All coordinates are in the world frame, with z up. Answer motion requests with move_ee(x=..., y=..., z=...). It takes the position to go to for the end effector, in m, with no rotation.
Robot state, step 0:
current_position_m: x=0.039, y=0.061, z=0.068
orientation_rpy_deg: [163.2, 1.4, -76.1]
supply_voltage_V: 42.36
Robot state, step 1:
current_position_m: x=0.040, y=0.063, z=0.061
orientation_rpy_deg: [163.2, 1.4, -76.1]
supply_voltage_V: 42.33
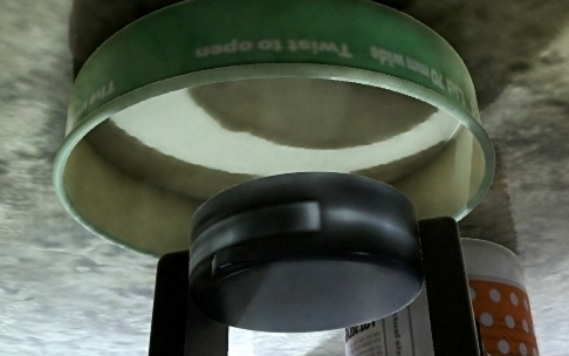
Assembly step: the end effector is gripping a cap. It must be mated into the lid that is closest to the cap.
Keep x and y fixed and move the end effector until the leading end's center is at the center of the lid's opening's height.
move_ee(x=0.040, y=0.063, z=0.059)
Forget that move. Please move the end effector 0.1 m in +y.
move_ee(x=0.040, y=0.163, z=0.061)
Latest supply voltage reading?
42.33 V
